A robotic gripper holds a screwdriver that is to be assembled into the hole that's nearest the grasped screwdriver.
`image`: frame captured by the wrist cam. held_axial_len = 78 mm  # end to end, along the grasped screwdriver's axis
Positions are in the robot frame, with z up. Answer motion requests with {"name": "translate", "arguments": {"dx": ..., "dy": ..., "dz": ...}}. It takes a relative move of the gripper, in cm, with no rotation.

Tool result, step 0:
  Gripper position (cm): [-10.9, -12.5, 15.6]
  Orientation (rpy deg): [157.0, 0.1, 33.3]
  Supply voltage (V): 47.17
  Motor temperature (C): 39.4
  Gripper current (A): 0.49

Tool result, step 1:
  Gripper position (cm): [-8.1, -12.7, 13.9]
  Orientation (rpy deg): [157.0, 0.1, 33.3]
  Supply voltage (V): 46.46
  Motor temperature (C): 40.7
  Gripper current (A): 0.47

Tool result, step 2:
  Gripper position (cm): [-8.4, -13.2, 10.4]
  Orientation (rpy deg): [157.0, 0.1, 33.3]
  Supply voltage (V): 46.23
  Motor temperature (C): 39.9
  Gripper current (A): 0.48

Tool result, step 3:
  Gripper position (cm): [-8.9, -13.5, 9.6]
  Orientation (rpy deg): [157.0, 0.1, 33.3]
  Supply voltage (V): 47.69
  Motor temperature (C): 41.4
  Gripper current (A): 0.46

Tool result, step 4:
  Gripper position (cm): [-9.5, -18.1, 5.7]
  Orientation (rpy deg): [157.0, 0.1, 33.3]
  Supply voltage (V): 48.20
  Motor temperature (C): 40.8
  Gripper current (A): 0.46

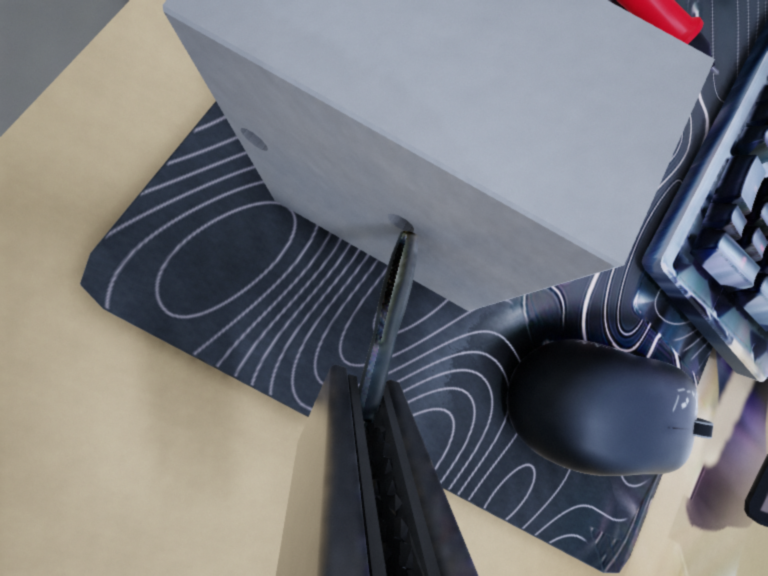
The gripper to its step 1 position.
{"name": "translate", "arguments": {"dx": 1.4, "dy": 5.4, "dz": 8.2}}
